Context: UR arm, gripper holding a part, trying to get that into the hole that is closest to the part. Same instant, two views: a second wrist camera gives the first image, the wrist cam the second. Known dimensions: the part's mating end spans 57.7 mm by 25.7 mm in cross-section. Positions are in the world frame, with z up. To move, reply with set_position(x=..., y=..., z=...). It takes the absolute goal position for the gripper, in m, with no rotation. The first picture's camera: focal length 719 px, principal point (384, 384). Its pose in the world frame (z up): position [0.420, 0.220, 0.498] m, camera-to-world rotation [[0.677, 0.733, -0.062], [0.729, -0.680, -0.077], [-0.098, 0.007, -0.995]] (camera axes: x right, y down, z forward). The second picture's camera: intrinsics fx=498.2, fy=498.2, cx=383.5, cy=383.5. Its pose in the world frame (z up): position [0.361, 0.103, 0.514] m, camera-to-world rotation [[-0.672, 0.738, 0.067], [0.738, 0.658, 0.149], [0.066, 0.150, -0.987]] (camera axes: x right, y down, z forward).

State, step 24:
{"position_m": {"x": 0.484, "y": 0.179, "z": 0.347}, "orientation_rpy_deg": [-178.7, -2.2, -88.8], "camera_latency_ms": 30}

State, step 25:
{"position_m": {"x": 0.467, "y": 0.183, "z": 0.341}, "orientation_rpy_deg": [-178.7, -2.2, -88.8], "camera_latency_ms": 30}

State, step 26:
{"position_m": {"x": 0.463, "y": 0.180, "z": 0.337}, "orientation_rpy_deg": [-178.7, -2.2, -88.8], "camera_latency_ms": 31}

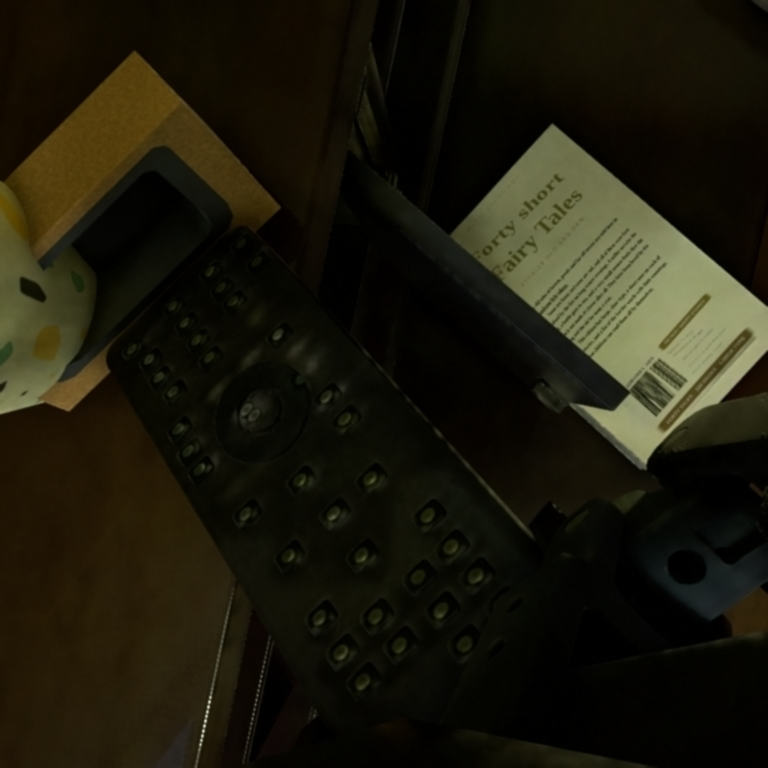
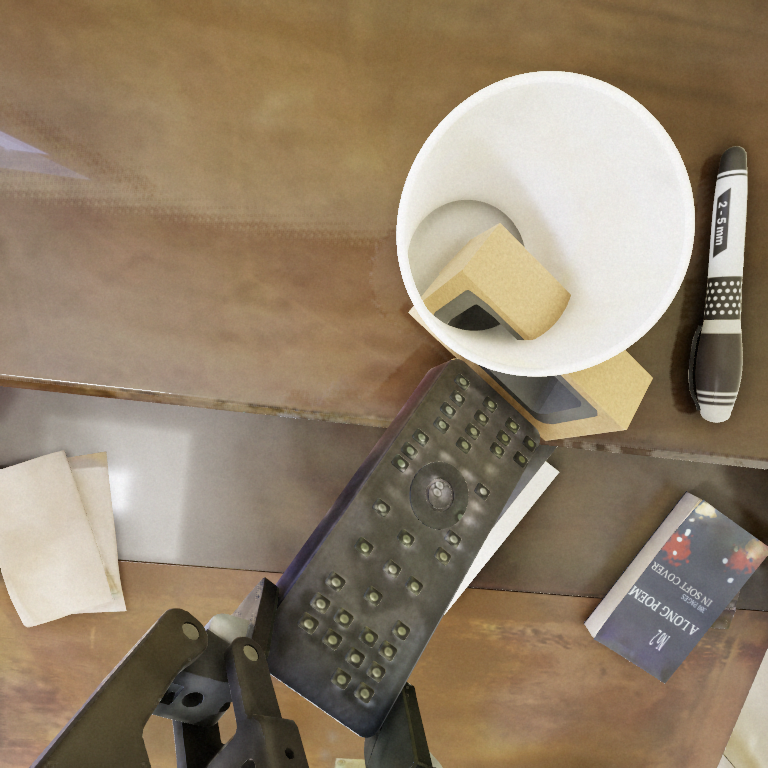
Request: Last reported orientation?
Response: [-178.7, -2.2, -88.8]
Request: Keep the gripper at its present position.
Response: set_position(x=0.463, y=0.180, z=0.337)
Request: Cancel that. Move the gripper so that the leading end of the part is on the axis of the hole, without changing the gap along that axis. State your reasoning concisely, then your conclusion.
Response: Now at {"x": 0.463, "y": 0.180, "z": 0.337}
Move by {"x": -0.011, "y": -0.009, "z": 0.021}
x: 0.463 - 0.011 = 0.452
y: 0.180 - 0.009 = 0.171
z: 0.337 + 0.021 = 0.358
Final answer: set_position(x=0.452, y=0.171, z=0.358)
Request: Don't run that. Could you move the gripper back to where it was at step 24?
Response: set_position(x=0.484, y=0.179, z=0.347)
